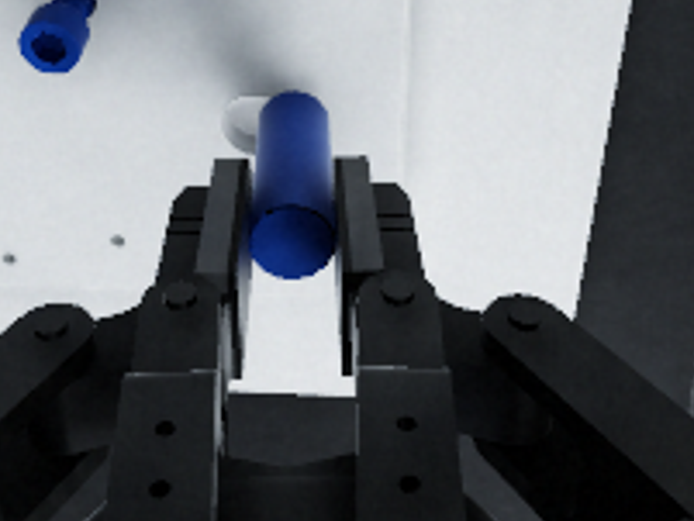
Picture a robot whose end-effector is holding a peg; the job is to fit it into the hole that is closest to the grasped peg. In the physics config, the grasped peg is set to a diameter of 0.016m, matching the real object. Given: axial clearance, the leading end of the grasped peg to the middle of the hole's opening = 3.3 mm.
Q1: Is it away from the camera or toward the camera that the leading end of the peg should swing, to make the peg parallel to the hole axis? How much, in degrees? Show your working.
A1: Leading end at (293, 122)
30 mm back along its center line: (292, 190)
If it were straight, that would be at (280, 212)
The difference has a component of 21.2 px toward the camera
At about 3.81 px/mm, that's 21.2 / 3.81 = 5.6 mm
Its rear end leans asin(5.6 / 30) = 11° that way, so its leading end points away from the camera
Answer: Toward, 11 degrees

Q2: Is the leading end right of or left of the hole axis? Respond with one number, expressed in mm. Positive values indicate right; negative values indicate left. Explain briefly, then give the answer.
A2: Leading end at (293, 122), hole at (258, 126)
Gap along the axis ≈ 3.3 mm
Pushed straight in, it lands at (295, 113)
Its miss has a component of 34.3 px right
Scale that way ≈ 4.4 px/mm
Offset = 34.3 / 4.4 = 7.8 mm
Answer: 7.8

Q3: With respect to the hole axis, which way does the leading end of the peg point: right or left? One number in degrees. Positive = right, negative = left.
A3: -3

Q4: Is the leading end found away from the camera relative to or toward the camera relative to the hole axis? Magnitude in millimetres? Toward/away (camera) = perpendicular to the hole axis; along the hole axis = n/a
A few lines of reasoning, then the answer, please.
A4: Leading end at (293, 122), hole at (258, 126)
Gap along the axis ≈ 3.3 mm
Pushed straight in, it lands at (295, 113)
Its miss has a component of 18.9 px toward the camera
Scale that way ≈ 3.51 px/mm
Offset = 18.9 / 3.51 = 5.4 mm
Answer: Toward, 5.4 mm

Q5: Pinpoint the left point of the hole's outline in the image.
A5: (220, 120)

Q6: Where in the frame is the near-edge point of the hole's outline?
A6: (262, 96)

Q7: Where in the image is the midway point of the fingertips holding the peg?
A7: (292, 218)

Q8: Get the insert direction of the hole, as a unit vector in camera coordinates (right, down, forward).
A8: [0.06, -0.56, 0.82]

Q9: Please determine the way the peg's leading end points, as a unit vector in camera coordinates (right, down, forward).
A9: [-0.02, -0.41, 0.91]
